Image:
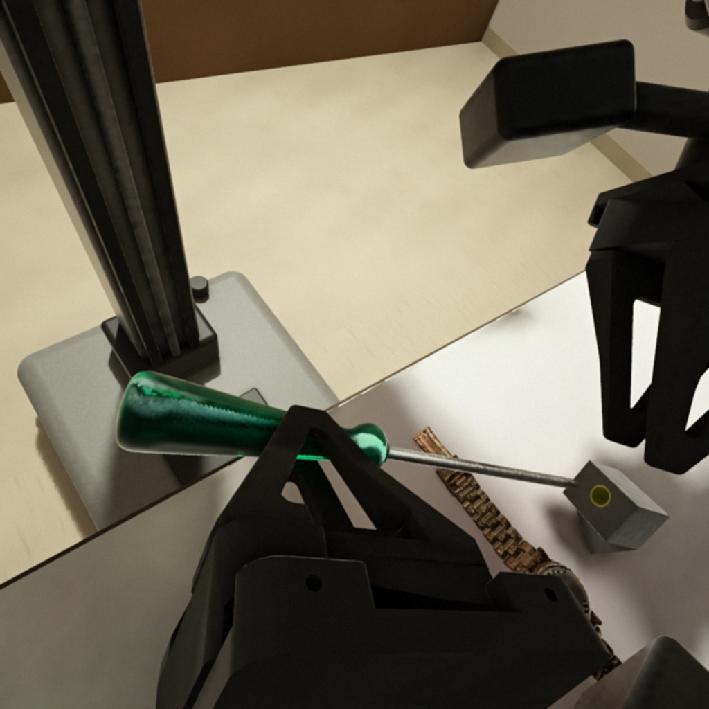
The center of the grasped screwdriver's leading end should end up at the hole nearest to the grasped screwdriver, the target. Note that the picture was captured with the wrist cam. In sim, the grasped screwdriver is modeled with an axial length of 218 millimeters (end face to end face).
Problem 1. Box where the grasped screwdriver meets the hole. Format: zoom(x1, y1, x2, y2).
zoom(540, 430, 640, 530)
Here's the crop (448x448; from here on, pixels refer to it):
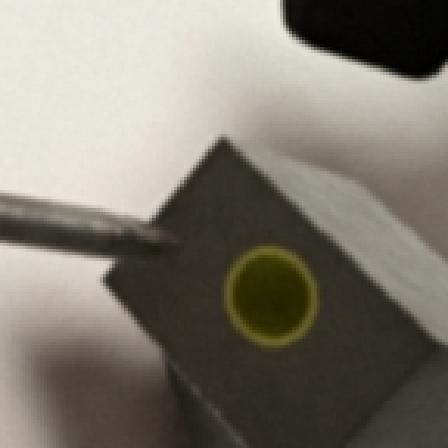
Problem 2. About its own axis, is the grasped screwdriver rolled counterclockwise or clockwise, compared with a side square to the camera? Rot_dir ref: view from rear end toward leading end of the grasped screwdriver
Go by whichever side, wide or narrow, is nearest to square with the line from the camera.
Clockwise
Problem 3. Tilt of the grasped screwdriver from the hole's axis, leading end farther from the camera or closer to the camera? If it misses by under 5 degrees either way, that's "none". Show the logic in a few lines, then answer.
If it were straight, the grasped screwdriver would be seen about 36° from end-on
It's seen about 37° from end-on
Its rear end leans 37 - 36 = 1° farther from the camera, so its leading end points closer to the camera
Answer: none
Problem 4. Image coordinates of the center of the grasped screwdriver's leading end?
(185, 248)
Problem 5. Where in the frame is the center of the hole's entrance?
(270, 296)
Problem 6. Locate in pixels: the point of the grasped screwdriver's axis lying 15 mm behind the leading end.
(94, 233)
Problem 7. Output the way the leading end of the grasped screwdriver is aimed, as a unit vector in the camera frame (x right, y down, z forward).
[0.89, 0.23, 0.39]
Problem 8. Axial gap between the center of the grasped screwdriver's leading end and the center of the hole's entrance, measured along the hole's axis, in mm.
15.8 mm
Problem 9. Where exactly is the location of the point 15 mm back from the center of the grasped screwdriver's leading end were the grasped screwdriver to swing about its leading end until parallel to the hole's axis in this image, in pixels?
(98, 220)
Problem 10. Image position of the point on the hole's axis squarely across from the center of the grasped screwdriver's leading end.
(183, 268)
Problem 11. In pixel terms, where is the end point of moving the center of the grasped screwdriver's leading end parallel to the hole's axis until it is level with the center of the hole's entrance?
(272, 276)
